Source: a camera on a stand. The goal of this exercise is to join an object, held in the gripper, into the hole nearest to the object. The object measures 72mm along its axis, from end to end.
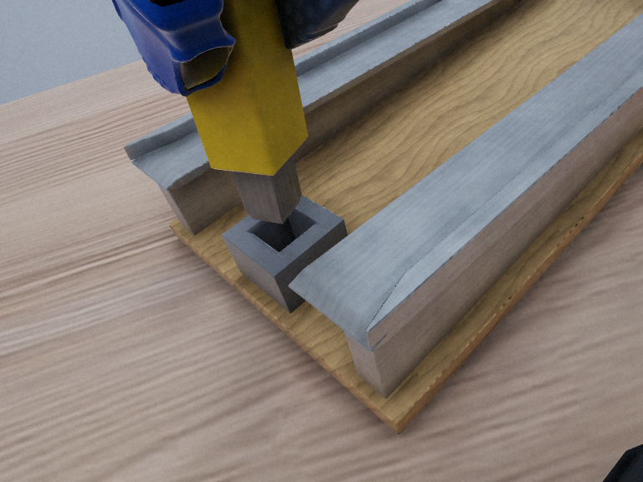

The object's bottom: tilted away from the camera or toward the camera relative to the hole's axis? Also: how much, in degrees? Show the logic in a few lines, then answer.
If it were straight, the object would be seen about 51° from end-on
It's seen about 56° from end-on
Its top leans 56 - 51 = 5° away from the camera, so its bottom points toward the camera
Final answer: 5 deg toward
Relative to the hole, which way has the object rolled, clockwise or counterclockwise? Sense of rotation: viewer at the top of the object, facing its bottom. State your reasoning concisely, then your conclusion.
Across its bottom, its midline runs from x=260, y=209 to x=292, y=214
Matched to the hole, that would run from x=265, y=205 to x=287, y=218
So it's rolled about 24° counterclockwise
Final answer: Counterclockwise
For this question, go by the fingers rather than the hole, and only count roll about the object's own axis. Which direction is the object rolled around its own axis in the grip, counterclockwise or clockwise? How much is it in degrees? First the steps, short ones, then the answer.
Across its bottom, its midline runs from x=260, y=209 to x=292, y=214
Square in the fingers, that would run from x=264, y=205 to x=288, y=218
So it's rolled about 22° counterclockwise
Final answer: 22 deg counterclockwise
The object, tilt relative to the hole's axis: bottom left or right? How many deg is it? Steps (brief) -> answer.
Bottom at x=276, y=211
50 mm back along its center line: x=226, y=27
If it were straight, that would be at x=209, y=38
The difference has a component of 20.1 px right
At about 4.7 px/mm, that's 20.1 / 4.7 = 4.3 mm
Its top leans asin(4.3 / 50) = 5° that way, so its bottom points left
Final answer: 5 deg left
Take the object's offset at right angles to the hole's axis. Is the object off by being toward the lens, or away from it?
Toward the lens, 5.3 mm.
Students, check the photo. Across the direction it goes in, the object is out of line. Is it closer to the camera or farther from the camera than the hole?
Closer
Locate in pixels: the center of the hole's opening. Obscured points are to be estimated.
x=281, y=226
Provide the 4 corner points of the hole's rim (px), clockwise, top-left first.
x=248, y=231, x=284, y=203, x=314, y=222, x=277, y=252
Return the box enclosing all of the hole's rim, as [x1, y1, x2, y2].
[248, 203, 314, 252]
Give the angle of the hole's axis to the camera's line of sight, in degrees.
49
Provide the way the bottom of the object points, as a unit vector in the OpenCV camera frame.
[0.16, 0.76, 0.63]
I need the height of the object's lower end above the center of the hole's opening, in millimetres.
10.5
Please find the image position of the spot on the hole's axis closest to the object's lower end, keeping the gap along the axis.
x=271, y=201
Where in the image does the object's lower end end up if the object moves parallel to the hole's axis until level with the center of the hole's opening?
x=286, y=237
